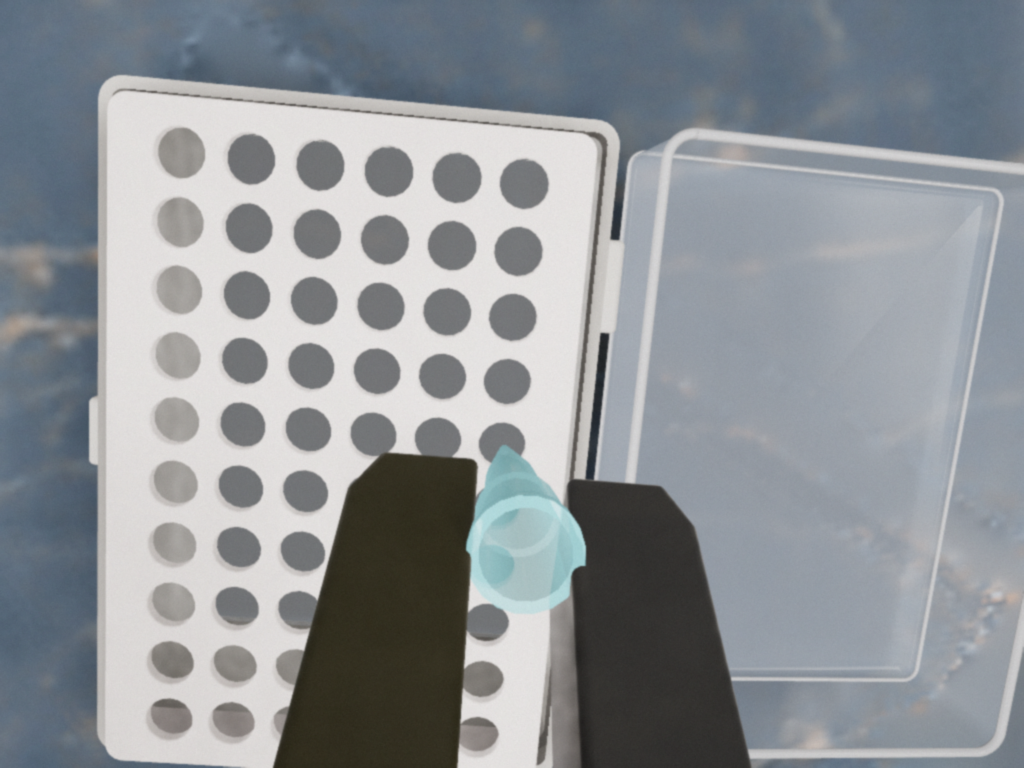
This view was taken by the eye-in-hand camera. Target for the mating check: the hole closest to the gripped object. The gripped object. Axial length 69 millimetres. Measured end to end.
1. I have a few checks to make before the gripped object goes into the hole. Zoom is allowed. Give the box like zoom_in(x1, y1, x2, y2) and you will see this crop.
zoom_in(420, 380, 570, 530)
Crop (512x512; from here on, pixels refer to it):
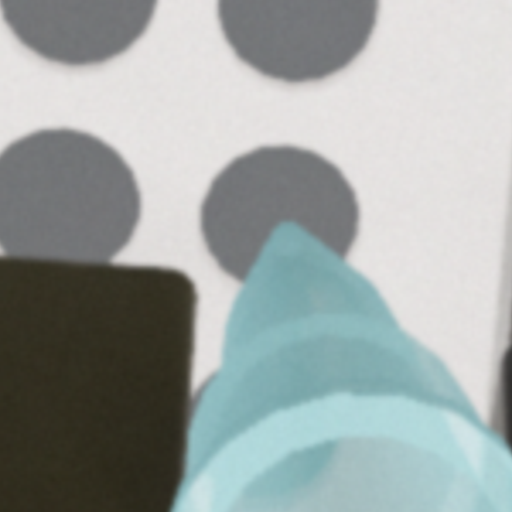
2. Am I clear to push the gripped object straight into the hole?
Not yet. Tilt the gripped object's back end 8 degrees down in the image, pivoting on its leading end. Then push it straight in.
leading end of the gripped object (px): (288, 239)
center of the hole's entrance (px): (280, 225)
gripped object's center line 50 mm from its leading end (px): (330, 432)
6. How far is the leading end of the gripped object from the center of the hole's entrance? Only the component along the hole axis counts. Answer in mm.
Hard to tell from nearly end-on: roughly 0 to 8 mm. A side view would settle it.
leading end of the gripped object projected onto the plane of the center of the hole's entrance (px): (287, 223)
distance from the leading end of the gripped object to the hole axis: 0.3 mm
